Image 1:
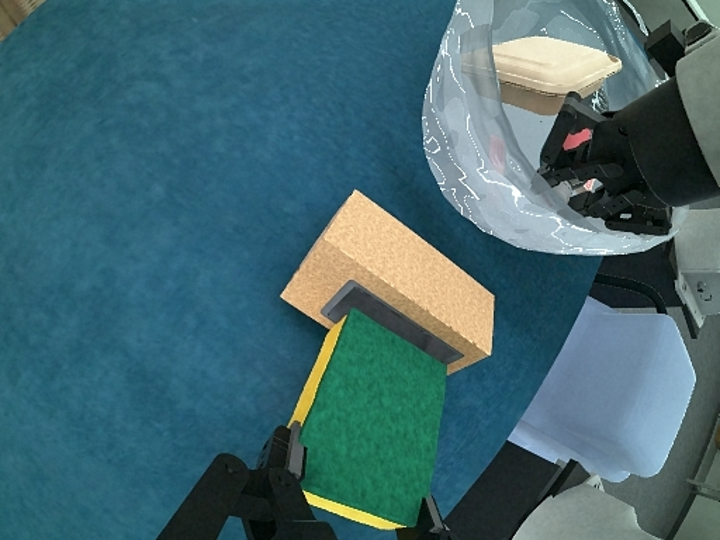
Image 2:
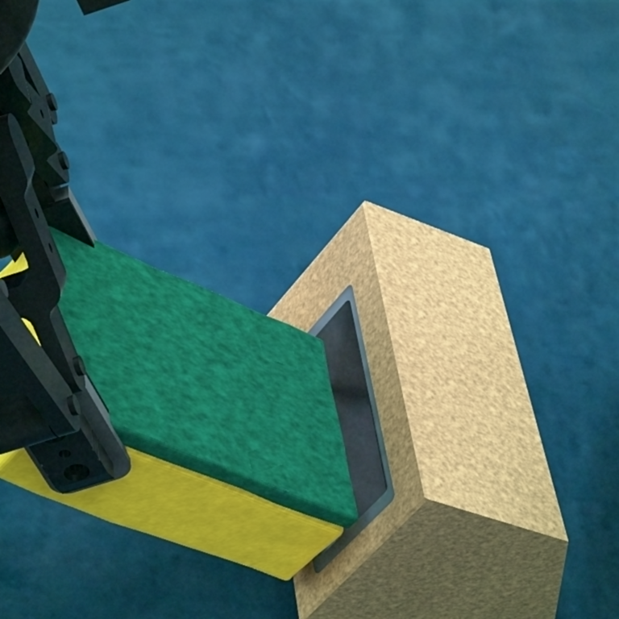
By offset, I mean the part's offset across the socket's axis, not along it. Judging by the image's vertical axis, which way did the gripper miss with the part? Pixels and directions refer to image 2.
Down
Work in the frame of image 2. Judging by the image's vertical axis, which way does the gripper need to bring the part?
Up
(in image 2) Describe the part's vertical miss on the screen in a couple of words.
Too far down
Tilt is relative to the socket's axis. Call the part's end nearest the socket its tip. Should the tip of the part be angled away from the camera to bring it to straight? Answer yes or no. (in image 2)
no
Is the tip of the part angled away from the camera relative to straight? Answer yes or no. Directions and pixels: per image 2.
yes
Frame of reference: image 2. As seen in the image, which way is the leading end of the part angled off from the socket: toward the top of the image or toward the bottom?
bottom
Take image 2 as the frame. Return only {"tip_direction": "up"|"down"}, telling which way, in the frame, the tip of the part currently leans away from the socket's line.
{"tip_direction": "down"}
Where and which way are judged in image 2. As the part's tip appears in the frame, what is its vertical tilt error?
Tip tilted down
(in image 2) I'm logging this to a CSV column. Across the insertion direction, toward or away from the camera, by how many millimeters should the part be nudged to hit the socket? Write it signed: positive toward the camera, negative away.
3.4
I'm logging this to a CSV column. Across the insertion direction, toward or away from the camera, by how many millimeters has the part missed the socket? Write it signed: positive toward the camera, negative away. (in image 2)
-3.4
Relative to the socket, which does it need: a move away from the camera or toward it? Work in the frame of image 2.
toward
